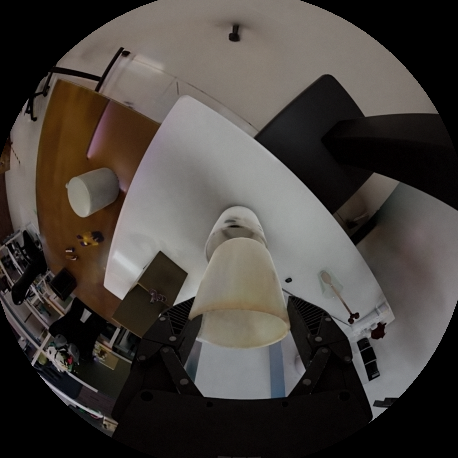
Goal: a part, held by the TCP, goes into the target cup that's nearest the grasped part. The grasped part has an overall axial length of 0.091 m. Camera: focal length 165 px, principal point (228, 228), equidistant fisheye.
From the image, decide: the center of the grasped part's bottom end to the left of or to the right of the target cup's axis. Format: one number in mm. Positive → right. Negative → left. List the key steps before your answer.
Leading end at (241, 260), target cup at (236, 255)
Gap along the axis ≈ 14.9 mm
Pushed straight in, it lands at (241, 252)
Its miss has a component of 5.4 px right
Scale that way ≈ 0.8 px/mm
Offset = 5.4 / 0.8 = 6.8 mm
Answer: +6.8

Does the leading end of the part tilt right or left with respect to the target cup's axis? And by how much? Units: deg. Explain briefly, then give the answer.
Leading end at (241, 260)
50 mm back along its center line: (240, 294)
If it were straight, that would be at (240, 293)
The difference has a component of 0.2 px left
At about 1.07 px/mm, that's 0.2 / 1.07 = 0.2 mm
Its tail end leans asin(0.2 / 50) = 0° that way
Answer: 0°

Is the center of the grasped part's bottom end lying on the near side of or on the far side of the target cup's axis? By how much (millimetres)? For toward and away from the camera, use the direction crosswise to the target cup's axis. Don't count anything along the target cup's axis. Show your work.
Leading end at (241, 260), target cup at (236, 255)
Gap along the axis ≈ 14.9 mm
Pushed straight in, it lands at (241, 252)
Its miss has a component of 2.6 px to the near side
Scale that way ≈ 0.65 px/mm
Offset = 2.6 / 0.65 = 4.0 mm
Answer: 4.0 mm to the near side

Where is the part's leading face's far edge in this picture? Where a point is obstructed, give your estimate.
(240, 279)

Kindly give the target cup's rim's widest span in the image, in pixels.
61

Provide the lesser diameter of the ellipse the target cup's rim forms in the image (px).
49

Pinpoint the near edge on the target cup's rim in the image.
(237, 227)

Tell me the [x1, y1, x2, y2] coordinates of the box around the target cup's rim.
[206, 228, 266, 277]

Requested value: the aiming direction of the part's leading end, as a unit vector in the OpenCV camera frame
[0.09, -0.50, 0.86]
